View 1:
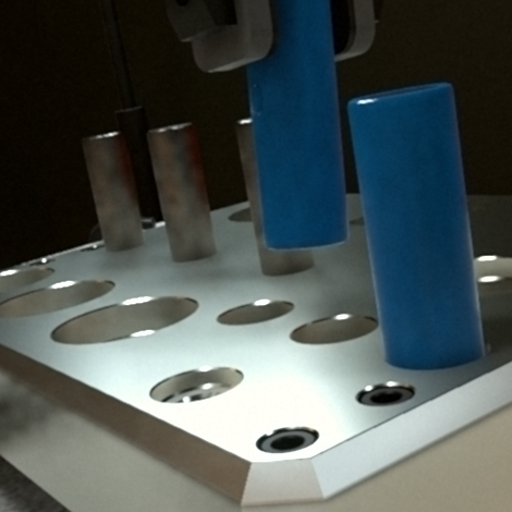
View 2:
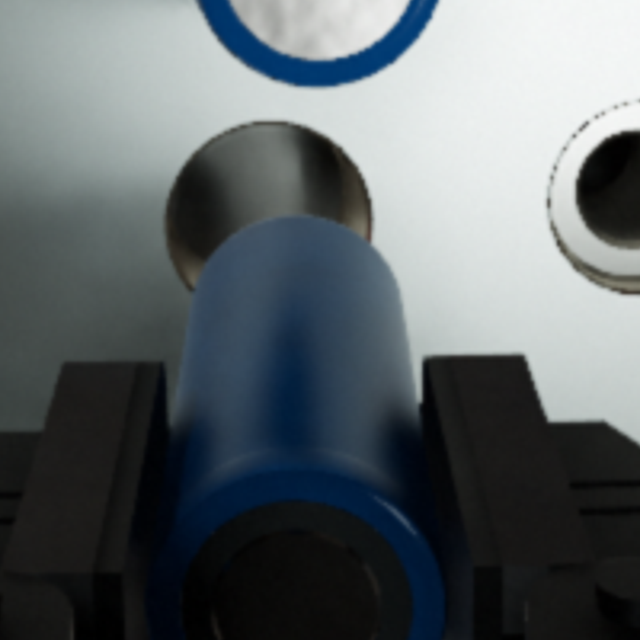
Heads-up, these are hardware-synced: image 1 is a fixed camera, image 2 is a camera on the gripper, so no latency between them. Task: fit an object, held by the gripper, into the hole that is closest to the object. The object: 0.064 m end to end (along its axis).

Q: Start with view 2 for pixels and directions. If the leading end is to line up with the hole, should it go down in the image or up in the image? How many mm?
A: 3.9 mm up

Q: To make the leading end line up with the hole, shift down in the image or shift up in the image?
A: Up

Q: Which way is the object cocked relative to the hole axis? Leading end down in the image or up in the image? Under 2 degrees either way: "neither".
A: neither

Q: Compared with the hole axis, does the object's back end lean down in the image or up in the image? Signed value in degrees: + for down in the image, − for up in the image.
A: 1

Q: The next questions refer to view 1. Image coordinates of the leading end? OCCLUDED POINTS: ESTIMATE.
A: [306, 244]

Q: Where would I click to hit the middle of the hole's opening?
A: [333, 329]

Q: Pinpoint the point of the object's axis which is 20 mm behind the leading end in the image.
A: [298, 149]

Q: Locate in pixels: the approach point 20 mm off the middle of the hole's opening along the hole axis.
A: [318, 239]

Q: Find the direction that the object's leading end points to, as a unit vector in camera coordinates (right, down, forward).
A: [0.11, 0.98, 0.16]

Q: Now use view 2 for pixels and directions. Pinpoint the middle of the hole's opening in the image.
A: [269, 223]

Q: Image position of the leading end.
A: [296, 315]

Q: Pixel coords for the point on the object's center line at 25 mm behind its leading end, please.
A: [296, 406]

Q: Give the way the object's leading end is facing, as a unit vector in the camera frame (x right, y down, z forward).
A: [0.02, -0.25, 0.97]

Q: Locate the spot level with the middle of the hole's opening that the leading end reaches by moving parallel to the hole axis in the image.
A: [274, 264]

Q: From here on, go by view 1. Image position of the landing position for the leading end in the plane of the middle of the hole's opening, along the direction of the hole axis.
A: [321, 327]

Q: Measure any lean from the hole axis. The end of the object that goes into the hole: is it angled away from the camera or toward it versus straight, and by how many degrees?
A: Toward the camera, 5°
